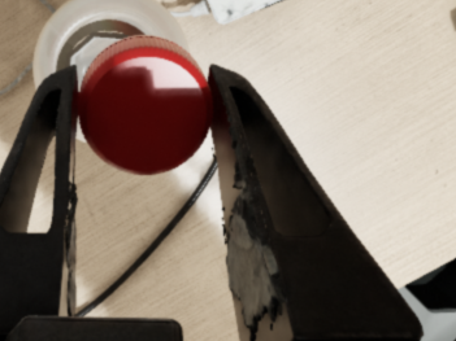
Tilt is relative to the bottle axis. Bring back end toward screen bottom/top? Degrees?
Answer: Toward screen top, 9.3°
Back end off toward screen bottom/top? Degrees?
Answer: Toward screen bottom, 9.3°
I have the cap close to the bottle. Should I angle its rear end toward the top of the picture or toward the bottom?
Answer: Top
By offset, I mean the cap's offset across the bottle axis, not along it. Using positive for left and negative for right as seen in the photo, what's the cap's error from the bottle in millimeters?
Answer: -9.6 mm
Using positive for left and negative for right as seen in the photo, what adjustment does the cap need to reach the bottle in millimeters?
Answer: +9.6 mm
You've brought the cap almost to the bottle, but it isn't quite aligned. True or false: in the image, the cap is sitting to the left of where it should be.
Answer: False
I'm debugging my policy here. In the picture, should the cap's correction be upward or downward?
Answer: Upward
